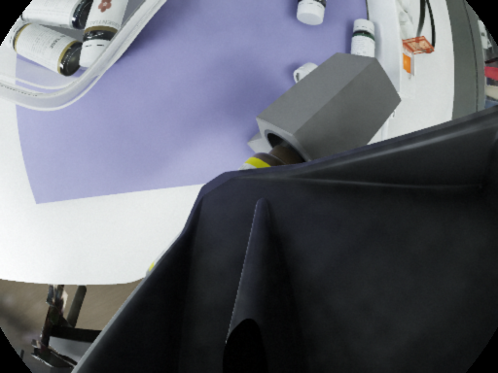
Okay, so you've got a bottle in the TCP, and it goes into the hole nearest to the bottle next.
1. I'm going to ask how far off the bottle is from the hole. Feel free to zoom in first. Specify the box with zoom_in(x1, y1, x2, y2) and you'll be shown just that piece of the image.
zoom_in(240, 100, 360, 220)
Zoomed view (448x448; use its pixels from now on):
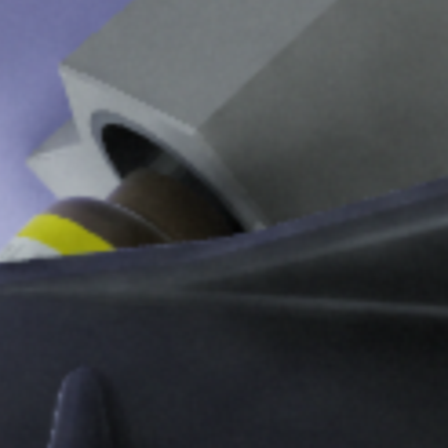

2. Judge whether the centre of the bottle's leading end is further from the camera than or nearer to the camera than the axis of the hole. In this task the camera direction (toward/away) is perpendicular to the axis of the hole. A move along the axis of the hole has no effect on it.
Nearer

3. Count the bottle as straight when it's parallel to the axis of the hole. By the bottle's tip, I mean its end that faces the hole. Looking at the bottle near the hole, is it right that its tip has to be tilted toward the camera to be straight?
Yes

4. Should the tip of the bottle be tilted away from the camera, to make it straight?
No

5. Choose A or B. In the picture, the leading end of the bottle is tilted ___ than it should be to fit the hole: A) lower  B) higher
B
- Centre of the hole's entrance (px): (189, 219)
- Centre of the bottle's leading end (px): (184, 226)
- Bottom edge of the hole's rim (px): (274, 311)
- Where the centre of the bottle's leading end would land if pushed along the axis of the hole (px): (200, 210)
